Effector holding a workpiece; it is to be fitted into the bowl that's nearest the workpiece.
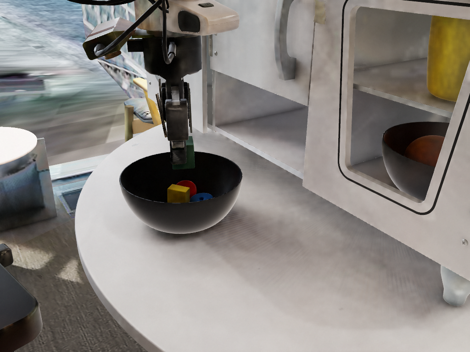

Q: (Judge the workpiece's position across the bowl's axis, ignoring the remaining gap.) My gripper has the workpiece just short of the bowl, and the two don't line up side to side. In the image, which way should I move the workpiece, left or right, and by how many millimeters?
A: Left, 3 mm
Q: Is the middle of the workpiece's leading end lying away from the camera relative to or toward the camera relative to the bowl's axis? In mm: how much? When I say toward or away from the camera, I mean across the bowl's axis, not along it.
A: Can't tell exactly from this view: probably between 17 mm away and 31 mm away. A closer look or another angle would help.
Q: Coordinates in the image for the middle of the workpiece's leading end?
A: (183, 163)
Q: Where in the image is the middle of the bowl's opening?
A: (181, 174)
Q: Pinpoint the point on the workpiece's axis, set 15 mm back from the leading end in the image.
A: (182, 154)
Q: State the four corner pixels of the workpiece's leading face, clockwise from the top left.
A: (172, 159), (193, 158), (194, 168), (172, 169)
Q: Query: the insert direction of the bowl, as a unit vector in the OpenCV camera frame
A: [-0.01, 0.90, 0.43]
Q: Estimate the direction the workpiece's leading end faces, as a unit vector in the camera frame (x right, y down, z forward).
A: [0.00, 0.91, 0.42]
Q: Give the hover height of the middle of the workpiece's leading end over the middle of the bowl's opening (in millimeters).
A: 6 mm
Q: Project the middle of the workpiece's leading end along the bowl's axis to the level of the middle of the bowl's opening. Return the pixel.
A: (183, 167)
